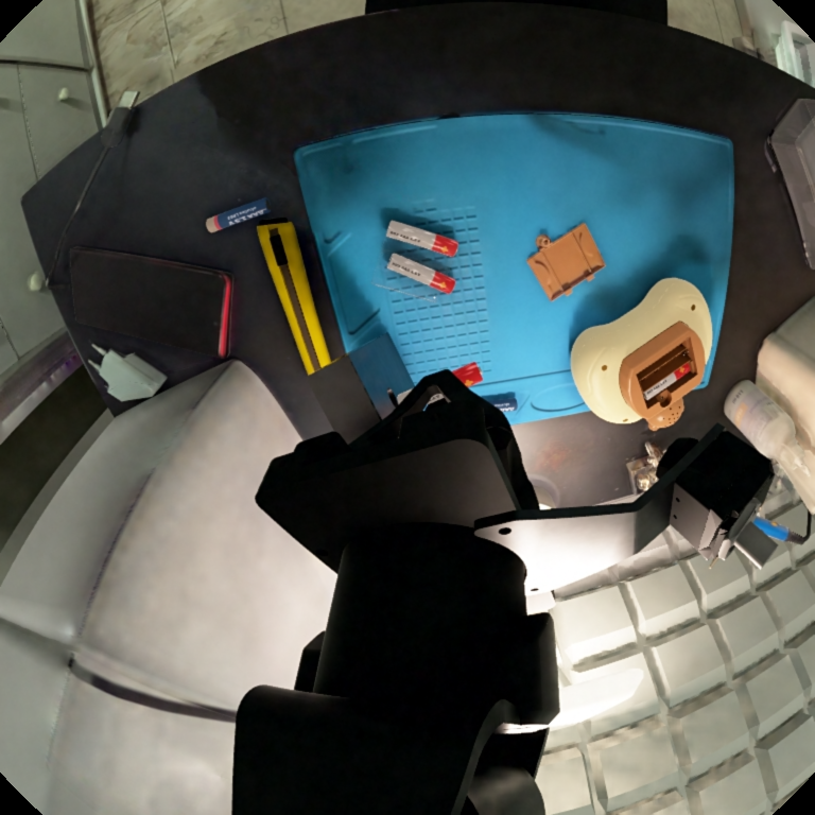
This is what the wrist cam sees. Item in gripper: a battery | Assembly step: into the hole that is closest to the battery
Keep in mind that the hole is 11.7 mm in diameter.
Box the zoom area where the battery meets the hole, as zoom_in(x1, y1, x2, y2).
zoom_in(340, 350, 450, 460)
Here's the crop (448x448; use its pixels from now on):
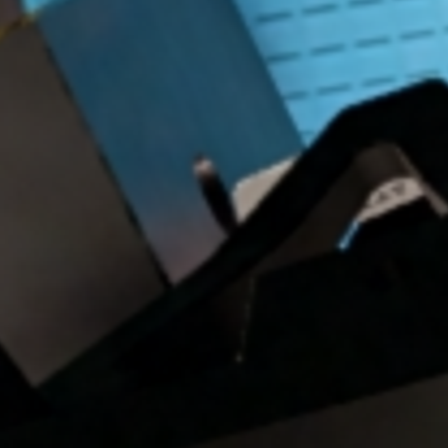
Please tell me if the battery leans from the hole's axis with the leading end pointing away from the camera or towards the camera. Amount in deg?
0°
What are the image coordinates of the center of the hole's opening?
(216, 196)
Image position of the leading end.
(250, 223)
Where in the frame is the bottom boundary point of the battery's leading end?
(267, 261)
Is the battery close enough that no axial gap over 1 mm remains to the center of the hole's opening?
no
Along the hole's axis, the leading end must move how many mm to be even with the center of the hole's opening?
3.1 mm
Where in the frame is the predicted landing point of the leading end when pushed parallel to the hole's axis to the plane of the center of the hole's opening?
(229, 232)
